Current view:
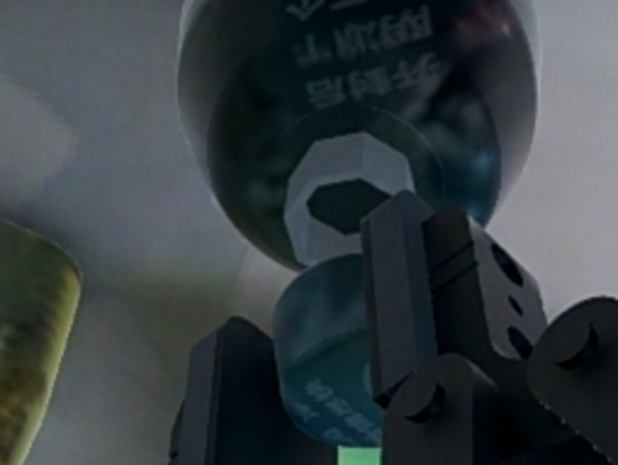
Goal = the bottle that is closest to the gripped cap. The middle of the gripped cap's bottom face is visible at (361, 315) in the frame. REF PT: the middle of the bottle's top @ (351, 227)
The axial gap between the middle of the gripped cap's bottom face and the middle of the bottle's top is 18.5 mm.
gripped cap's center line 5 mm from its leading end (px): (365, 340)
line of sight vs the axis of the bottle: 31 degrees
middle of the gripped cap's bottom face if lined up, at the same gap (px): (346, 296)
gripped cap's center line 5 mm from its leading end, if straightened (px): (360, 336)
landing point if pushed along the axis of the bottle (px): (364, 245)

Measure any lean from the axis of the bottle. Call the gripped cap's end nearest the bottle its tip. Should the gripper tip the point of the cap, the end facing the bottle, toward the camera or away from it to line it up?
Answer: Away from it

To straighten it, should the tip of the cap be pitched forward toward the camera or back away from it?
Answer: The tip should be pitched back away from the camera.

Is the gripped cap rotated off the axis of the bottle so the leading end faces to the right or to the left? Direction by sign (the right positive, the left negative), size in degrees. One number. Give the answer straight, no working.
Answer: -8

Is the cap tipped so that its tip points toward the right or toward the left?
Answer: Its tip points toward the left.

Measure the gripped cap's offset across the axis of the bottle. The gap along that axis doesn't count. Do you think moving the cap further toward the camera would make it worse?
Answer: No

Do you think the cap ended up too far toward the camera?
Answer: No
